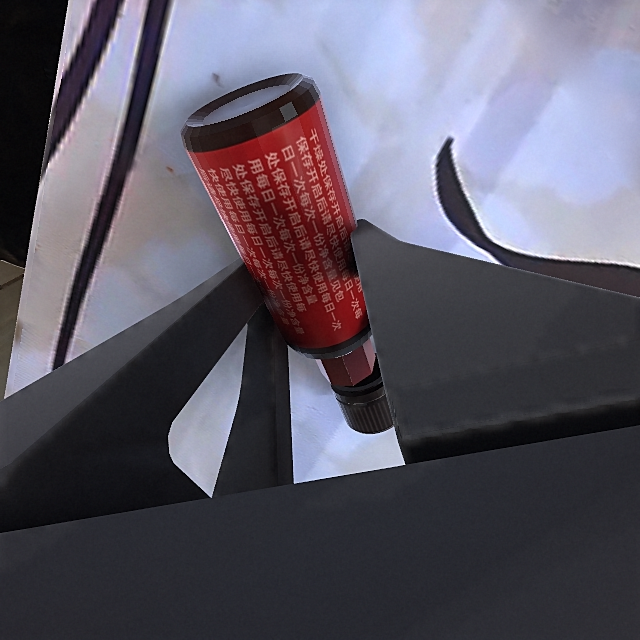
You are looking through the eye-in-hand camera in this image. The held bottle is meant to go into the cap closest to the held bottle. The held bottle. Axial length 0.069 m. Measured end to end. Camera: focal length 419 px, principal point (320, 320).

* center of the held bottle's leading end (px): (348, 364)
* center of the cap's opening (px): (361, 371)
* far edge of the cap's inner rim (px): (356, 358)
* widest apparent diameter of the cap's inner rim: 52 px
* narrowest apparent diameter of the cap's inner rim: 29 px
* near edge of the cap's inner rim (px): (366, 385)
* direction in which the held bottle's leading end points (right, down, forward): [0.30, 0.72, 0.63]
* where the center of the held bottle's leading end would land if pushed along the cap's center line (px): (356, 386)
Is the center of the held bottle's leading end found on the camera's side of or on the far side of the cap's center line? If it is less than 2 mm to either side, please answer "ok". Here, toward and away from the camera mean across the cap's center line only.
camera's side
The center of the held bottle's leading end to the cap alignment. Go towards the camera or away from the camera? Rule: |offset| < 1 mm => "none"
away
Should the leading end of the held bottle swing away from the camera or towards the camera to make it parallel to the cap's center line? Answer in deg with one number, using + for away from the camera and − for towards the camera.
-14.4
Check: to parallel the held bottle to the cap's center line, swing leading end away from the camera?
no
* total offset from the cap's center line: 7.0 mm
